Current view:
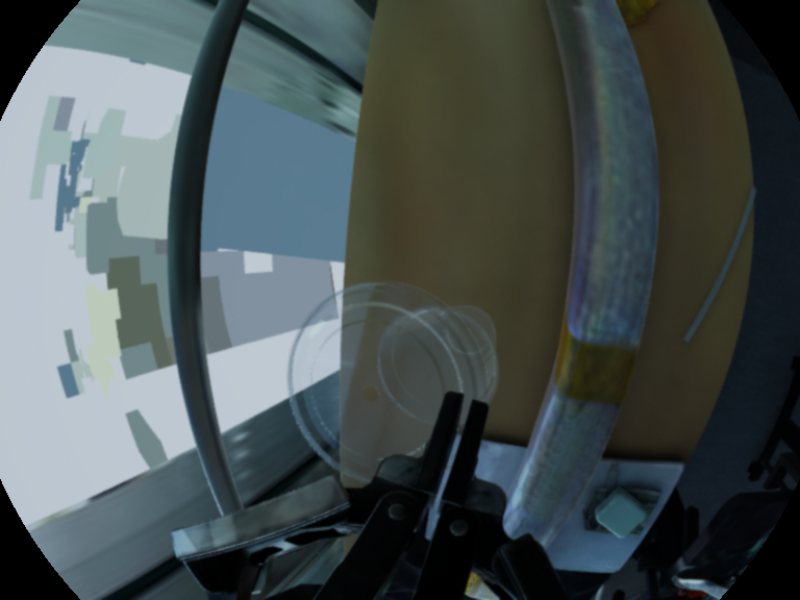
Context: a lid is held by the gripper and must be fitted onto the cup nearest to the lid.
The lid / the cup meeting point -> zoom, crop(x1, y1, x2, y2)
crop(210, 100, 630, 520)
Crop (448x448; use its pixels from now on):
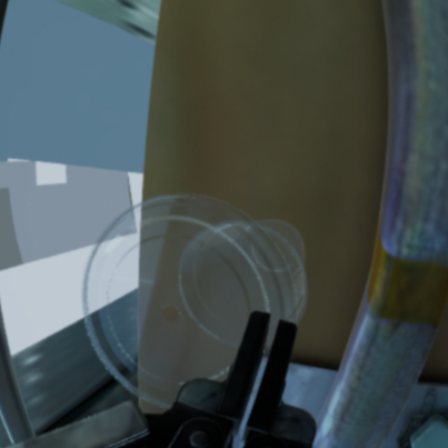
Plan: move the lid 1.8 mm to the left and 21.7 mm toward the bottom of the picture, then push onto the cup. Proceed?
Not yet. Tilt the lid's tail end 6° to the left and 12° toward the bottom of the picture, pivoting on its leading end. Then make that move, and guide it straight on.
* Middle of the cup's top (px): [238, 288]
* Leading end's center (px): [178, 309]
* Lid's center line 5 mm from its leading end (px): [173, 312]
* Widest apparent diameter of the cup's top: 137 px
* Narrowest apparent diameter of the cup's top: 121 px
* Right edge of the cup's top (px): [308, 298]
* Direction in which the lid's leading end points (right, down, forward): [0.32, 0.05, 0.95]
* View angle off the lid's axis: 27°
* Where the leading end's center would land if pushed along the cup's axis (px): [242, 257]
